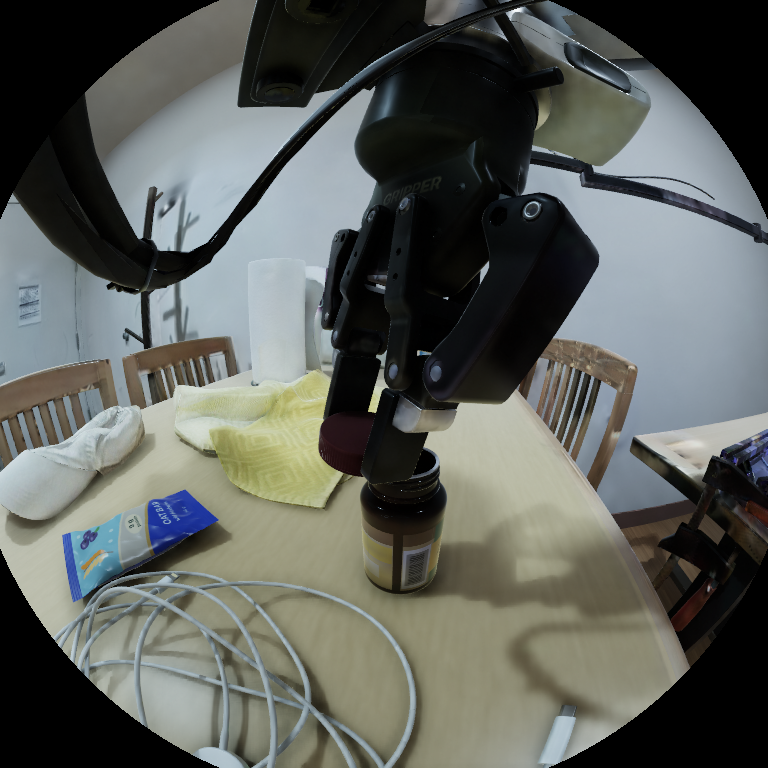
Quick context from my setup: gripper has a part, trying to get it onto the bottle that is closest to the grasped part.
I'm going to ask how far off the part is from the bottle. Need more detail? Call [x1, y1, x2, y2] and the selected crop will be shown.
[230, 320, 510, 600]
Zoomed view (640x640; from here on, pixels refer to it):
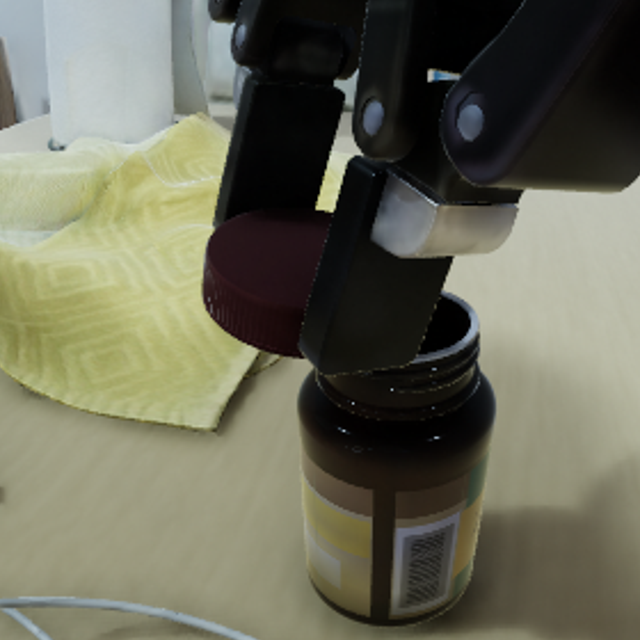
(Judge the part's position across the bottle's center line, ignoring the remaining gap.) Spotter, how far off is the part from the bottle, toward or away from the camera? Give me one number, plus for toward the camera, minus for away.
+8.3 mm
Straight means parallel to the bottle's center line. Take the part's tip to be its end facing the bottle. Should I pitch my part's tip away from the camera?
No.
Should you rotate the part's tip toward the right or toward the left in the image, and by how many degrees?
Toward the right, 8°
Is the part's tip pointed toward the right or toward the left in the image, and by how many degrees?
Toward the left, 8°
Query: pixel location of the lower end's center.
[303, 296]
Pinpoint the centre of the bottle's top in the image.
[399, 317]
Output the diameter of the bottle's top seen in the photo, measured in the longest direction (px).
161
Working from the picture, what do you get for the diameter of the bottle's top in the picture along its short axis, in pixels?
77
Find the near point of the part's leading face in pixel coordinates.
[294, 358]
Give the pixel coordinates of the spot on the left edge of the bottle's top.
[318, 318]
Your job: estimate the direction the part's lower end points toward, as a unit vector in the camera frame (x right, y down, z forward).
[-0.13, 0.93, 0.33]
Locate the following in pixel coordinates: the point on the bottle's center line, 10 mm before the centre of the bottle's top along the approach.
[400, 277]
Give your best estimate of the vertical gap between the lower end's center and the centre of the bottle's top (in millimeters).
9.5
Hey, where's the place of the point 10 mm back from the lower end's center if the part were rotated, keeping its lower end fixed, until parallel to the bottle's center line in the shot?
[302, 251]
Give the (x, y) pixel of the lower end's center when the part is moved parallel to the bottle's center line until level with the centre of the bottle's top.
[305, 336]
